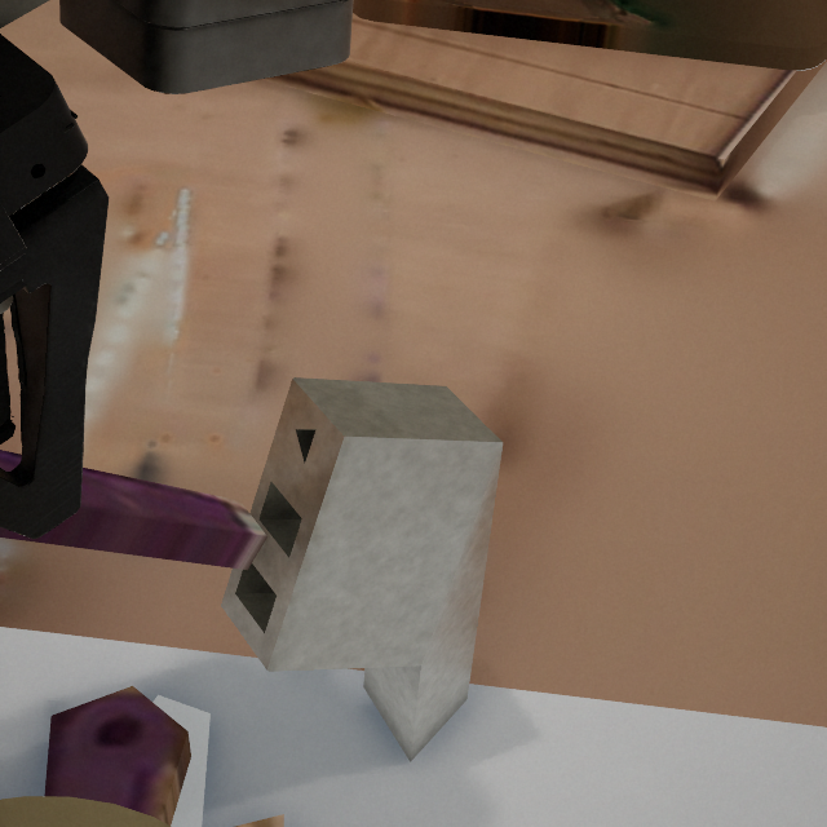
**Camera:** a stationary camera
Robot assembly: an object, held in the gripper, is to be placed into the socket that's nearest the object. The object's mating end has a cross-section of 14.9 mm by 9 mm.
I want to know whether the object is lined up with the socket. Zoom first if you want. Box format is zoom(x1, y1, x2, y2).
zoom(0, 230, 460, 690)
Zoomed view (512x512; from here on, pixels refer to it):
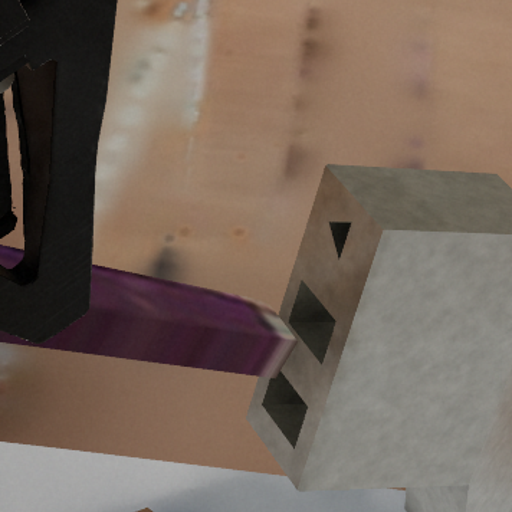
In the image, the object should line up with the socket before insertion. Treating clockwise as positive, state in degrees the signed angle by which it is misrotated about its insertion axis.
+3.4°
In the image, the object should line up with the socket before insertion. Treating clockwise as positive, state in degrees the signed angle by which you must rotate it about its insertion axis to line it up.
-3.4°
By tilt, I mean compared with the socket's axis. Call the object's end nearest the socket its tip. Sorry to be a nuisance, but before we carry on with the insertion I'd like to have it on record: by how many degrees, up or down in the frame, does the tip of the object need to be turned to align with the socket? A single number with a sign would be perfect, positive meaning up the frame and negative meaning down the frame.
+7.2°
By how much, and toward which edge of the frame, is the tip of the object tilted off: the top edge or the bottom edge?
7.2° toward the bottom edge
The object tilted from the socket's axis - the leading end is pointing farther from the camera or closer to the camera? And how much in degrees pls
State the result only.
13.0 deg farther
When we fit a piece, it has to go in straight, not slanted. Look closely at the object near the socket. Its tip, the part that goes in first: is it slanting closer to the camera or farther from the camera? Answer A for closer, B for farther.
B
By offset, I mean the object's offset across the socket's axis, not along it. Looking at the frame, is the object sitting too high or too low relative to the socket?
Too low
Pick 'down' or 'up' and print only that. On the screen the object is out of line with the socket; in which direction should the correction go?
up
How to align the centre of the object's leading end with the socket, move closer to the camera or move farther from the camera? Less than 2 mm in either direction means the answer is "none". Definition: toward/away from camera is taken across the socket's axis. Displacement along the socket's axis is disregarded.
closer
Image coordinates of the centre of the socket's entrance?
[311, 321]
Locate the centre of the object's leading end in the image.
[272, 339]
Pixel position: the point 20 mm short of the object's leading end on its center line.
[195, 326]
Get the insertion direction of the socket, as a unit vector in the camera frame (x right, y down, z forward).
[0.83, 0.04, 0.56]
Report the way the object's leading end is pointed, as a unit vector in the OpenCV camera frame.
[0.68, 0.17, 0.72]
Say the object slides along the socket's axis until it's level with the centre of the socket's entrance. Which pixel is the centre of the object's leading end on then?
[300, 339]
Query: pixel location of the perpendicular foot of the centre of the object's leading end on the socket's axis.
[283, 321]
